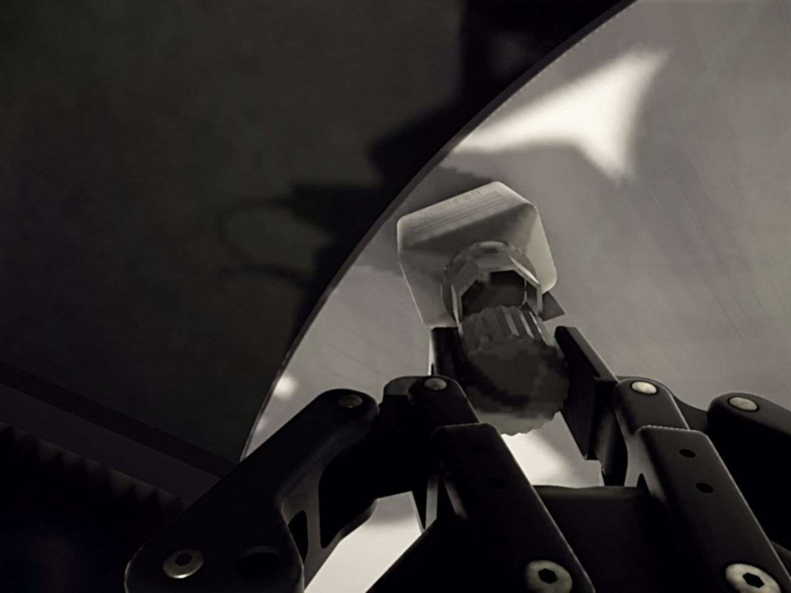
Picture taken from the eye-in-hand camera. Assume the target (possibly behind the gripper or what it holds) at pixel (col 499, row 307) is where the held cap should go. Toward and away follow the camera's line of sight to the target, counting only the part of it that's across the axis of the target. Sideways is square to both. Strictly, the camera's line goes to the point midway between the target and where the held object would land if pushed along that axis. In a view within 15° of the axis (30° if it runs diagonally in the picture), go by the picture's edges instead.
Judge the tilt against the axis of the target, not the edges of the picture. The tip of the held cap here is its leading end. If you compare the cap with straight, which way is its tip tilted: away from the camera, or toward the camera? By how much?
Toward the camera, 4 degrees

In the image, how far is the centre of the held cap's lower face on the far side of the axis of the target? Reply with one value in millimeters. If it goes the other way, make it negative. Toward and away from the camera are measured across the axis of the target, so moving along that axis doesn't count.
11.9

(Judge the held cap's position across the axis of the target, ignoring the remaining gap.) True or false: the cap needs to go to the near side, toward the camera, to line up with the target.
True

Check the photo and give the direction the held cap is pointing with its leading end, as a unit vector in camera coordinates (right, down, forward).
[0.00, -0.38, 0.92]

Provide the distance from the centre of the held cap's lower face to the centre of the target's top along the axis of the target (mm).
5.4 mm

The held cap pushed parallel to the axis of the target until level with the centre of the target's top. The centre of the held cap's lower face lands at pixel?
[497, 348]

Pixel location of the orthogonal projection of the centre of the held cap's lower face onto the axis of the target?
[503, 313]

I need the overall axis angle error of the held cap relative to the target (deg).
4°
